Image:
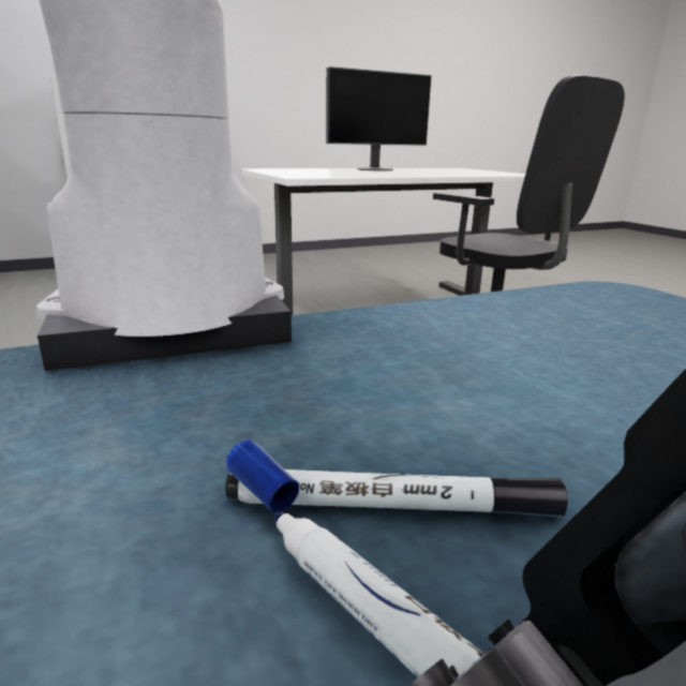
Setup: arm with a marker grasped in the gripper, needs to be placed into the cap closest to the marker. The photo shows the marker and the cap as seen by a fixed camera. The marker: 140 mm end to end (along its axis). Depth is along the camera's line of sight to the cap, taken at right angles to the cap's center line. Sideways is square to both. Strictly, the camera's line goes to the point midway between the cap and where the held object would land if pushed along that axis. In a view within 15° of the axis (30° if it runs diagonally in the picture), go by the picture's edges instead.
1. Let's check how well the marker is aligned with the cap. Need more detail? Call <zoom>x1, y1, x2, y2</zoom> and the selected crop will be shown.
<zoom>190, 460, 330, 600</zoom>
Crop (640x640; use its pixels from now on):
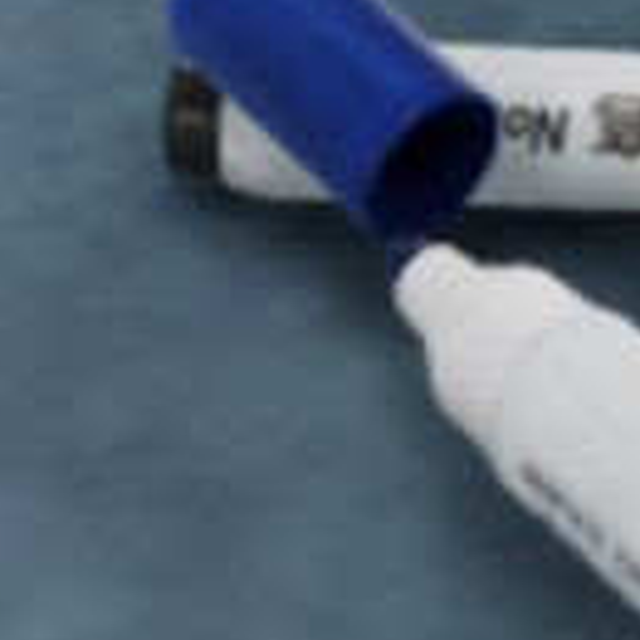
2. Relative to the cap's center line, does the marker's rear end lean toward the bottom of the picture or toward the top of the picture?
Up
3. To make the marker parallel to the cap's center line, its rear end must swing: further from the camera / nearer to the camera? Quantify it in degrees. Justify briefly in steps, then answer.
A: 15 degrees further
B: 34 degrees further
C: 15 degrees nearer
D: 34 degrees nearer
If it were straight, the marker would be seen about 56° from end-on
It's seen about 41° from end-on
Its rear end leans 56 - 41 = 15° nearer to the camera, so its leading end points further from the camera
Answer: A
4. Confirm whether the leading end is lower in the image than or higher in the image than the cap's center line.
Lower
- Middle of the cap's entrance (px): [434, 167]
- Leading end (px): [393, 251]
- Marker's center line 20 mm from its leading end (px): [522, 363]
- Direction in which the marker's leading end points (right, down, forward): [-0.60, -0.17, 0.78]
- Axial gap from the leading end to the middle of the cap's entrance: 2.4 mm
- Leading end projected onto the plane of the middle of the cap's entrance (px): [377, 234]
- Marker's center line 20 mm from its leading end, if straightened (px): [544, 402]
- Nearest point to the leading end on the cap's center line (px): [451, 183]
